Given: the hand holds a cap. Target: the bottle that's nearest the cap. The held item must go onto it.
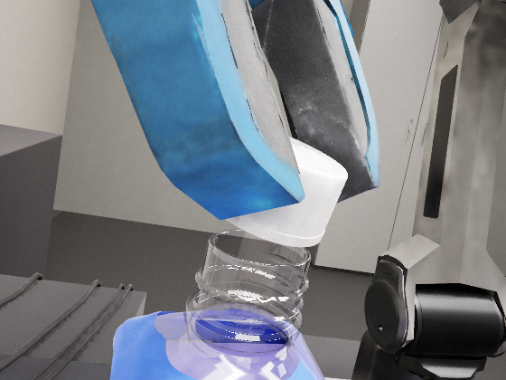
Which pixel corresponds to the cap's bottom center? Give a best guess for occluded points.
(264, 212)
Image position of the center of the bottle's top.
(261, 244)
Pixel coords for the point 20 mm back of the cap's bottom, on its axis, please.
(288, 158)
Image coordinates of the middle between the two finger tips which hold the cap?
(311, 208)
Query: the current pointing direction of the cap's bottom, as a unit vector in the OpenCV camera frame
[-0.40, 0.89, 0.21]
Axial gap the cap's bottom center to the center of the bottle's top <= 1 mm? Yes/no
No
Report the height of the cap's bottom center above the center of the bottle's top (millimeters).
10.0 mm
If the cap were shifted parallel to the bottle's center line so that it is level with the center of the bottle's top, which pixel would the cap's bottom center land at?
(259, 241)
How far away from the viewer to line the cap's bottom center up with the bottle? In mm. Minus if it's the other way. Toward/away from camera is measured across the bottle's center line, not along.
-2.7
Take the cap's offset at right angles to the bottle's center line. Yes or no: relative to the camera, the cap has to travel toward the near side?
Yes
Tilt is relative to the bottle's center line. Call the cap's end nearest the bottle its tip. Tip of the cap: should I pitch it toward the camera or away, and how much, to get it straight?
Toward, 6.2°
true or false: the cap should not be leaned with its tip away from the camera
true
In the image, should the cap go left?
No
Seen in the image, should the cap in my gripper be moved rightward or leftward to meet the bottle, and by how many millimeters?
Rightward, 0.8 mm
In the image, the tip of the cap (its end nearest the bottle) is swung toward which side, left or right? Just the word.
left
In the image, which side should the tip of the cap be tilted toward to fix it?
Right
